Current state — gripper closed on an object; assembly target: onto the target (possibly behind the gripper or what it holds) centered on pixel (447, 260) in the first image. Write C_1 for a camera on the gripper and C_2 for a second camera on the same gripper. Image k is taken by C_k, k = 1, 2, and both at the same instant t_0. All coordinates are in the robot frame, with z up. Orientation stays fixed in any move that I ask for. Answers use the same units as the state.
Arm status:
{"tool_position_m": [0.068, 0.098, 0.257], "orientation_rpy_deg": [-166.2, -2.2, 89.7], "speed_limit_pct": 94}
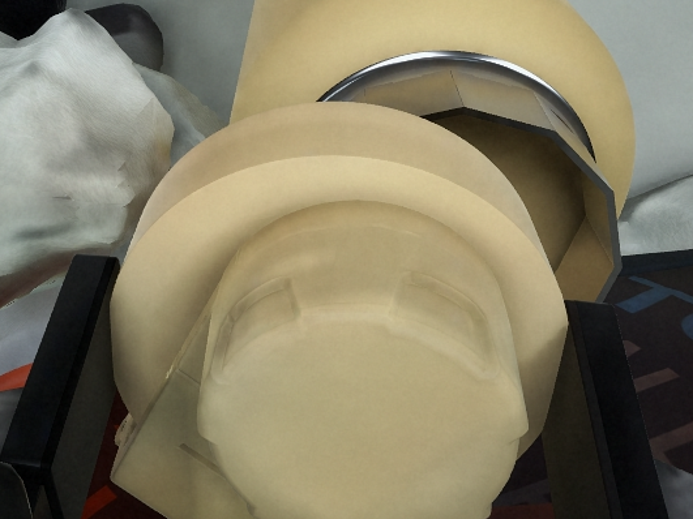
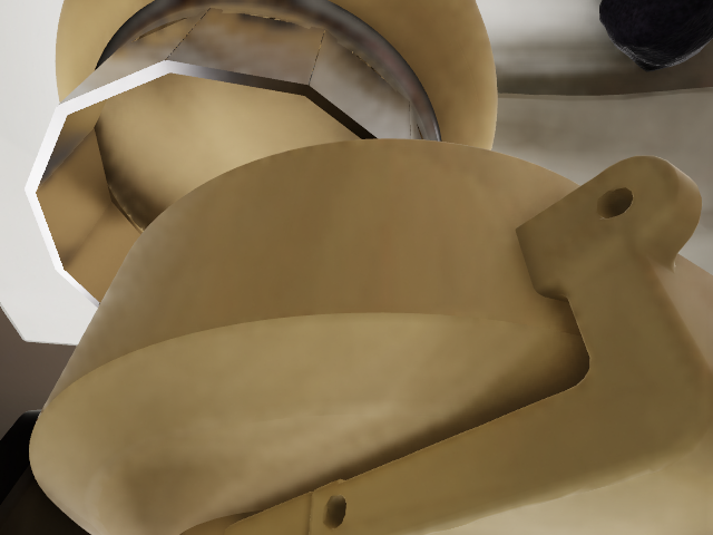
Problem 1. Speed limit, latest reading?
94%

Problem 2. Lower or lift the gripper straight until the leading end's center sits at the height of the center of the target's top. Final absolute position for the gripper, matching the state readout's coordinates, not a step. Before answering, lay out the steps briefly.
Now at [0.068, 0.098, 0.257]
Move by [0.000, 0.000, -0.017]
x: 0.068 + 0.000 = 0.068
y: 0.098 + 0.000 = 0.098
z: 0.257 - 0.017 = 0.240
Final answer: [0.068, 0.098, 0.240]

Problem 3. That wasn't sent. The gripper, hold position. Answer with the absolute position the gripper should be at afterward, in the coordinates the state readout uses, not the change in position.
[0.068, 0.098, 0.257]
